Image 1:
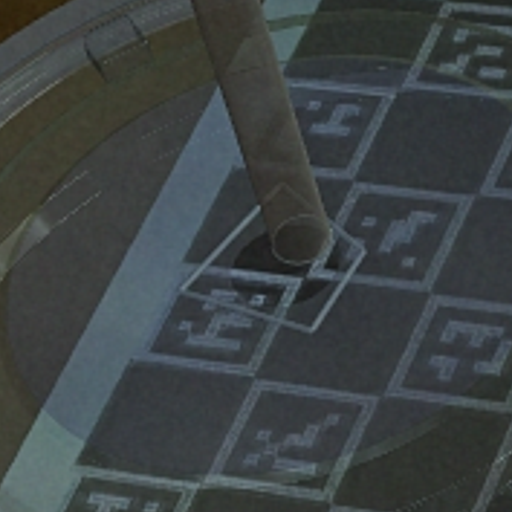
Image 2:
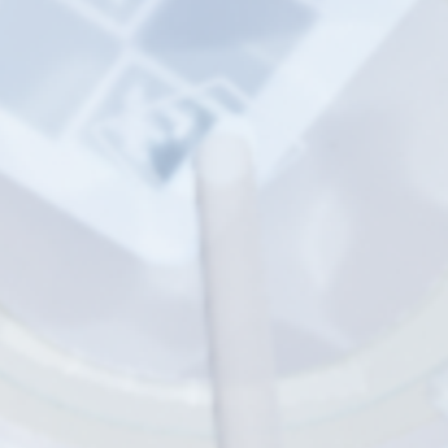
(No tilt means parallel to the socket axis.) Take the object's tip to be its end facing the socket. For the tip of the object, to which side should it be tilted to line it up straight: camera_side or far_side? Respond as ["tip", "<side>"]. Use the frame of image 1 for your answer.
["tip", "camera_side"]
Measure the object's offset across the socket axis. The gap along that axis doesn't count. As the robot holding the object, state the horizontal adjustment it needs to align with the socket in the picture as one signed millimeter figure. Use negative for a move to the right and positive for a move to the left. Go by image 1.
+3.3 mm
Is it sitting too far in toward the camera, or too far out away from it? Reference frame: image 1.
Too far in toward the camera
